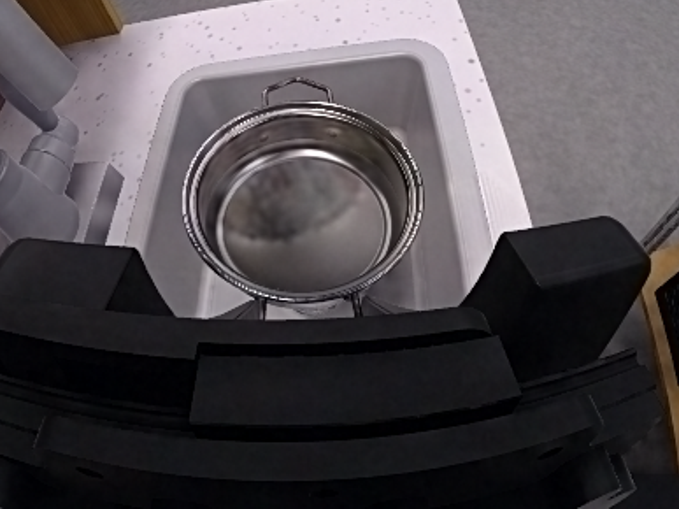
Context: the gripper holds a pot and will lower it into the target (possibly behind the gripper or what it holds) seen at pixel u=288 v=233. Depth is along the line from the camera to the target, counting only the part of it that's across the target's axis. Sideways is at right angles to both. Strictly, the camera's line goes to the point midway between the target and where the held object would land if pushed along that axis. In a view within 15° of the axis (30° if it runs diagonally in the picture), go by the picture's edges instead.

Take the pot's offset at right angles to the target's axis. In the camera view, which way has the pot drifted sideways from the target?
To the right
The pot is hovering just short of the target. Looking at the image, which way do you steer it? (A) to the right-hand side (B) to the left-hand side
B
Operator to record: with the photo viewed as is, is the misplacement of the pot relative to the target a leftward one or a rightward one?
Rightward
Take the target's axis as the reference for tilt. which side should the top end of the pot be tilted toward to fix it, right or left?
left
